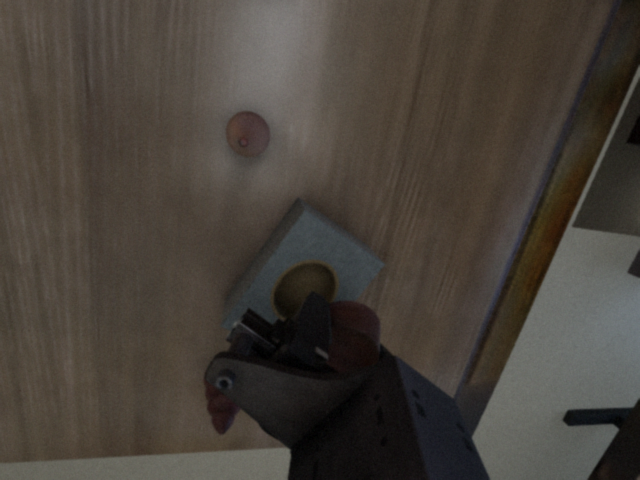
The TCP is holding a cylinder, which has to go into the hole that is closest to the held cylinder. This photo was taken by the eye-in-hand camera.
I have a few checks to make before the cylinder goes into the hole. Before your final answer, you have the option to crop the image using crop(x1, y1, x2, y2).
crop(250, 210, 430, 390)
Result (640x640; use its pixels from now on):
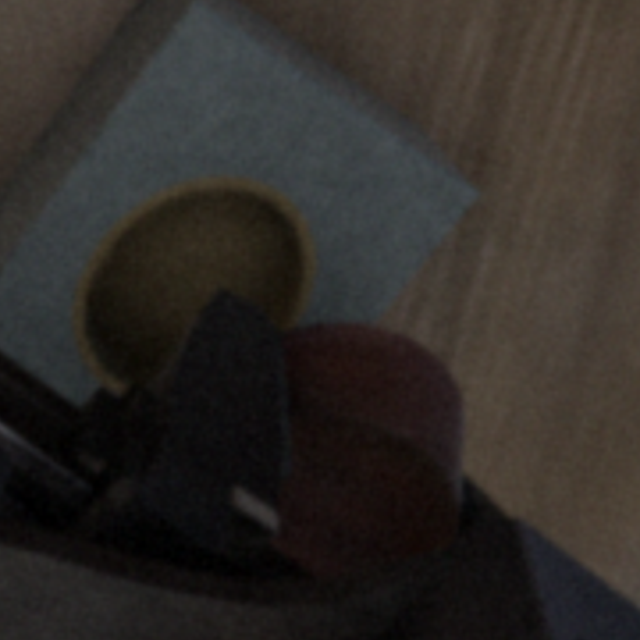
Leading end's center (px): (333, 422)
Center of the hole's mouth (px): (195, 294)
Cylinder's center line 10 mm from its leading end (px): (323, 475)
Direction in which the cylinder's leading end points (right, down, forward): [0.21, -0.49, 0.85]
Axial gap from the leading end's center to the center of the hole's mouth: 38 mm
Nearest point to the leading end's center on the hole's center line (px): (233, 427)
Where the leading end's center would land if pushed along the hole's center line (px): (279, 292)
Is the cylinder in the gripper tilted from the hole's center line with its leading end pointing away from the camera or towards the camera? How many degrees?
2° towards
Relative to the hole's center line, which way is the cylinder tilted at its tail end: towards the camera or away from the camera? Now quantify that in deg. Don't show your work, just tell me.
2° away
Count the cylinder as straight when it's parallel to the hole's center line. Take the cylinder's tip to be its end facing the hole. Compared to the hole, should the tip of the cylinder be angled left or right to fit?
Left.
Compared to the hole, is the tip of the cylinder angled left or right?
Right.
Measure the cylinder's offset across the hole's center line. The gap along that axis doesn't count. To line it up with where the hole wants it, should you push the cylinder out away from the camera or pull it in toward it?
Pull in
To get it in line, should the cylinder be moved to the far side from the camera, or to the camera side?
To the camera side, 5 mm.
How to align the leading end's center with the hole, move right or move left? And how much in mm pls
14 mm left
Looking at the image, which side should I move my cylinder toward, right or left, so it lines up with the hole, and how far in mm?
Left, 14 mm
